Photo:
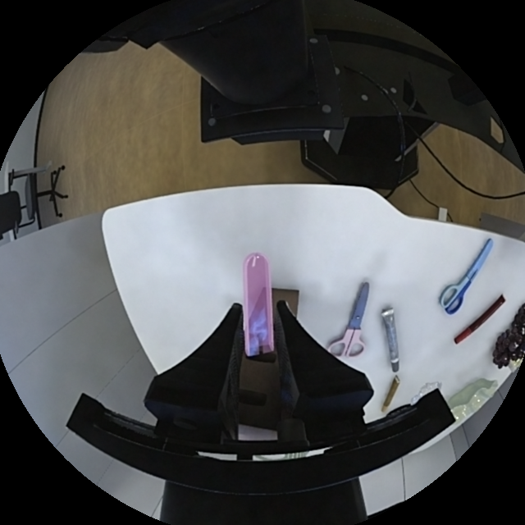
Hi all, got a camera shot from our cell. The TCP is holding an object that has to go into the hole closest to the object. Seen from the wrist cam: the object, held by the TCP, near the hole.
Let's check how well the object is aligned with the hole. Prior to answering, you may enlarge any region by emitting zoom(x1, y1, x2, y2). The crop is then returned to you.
zoom(200, 270, 340, 410)
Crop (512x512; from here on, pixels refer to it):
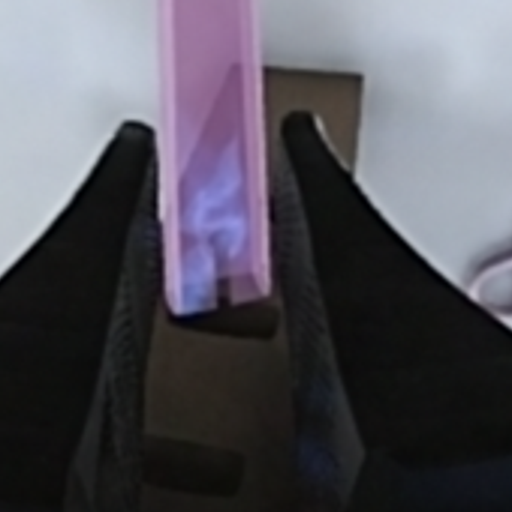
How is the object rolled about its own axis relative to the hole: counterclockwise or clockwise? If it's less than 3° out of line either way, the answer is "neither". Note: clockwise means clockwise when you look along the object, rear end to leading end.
counterclockwise
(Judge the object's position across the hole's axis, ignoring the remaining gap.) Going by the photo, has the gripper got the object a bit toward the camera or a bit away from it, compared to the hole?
A bit away from the camera, 1.7 mm.
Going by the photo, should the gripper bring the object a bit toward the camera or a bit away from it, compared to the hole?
A bit toward the camera, 1.7 mm.
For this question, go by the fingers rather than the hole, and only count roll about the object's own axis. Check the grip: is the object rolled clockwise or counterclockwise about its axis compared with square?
counterclockwise
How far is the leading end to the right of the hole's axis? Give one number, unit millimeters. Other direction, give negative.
-0.8
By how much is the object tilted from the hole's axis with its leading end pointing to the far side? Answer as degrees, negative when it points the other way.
-1
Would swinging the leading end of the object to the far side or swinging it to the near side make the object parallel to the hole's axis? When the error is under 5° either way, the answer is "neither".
neither
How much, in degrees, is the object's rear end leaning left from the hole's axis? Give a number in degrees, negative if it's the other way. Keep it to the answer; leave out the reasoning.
0
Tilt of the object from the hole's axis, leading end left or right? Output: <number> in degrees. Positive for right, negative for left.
0
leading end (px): (218, 292)
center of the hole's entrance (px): (223, 316)
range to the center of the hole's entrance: 13.8 cm
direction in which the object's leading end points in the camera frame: [0.02, 0.94, 0.34]
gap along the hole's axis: 5.0 mm
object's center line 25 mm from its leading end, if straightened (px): (214, 192)
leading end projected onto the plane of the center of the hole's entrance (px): (218, 309)
